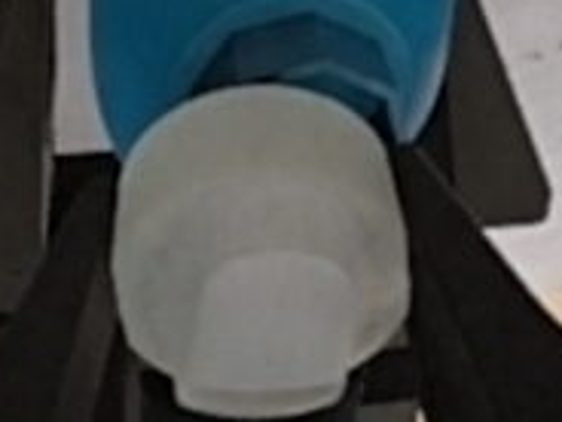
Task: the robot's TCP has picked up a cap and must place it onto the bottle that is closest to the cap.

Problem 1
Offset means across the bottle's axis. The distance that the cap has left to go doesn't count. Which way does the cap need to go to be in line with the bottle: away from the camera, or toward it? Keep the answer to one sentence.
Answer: It needs to go toward the camera.
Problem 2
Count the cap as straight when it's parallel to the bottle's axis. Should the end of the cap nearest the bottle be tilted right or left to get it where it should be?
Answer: left
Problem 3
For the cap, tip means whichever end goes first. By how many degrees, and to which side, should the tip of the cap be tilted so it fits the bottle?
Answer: 4° to the left
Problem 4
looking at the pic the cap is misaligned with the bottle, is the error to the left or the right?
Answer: to the left
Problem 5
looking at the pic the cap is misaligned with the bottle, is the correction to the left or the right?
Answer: to the right
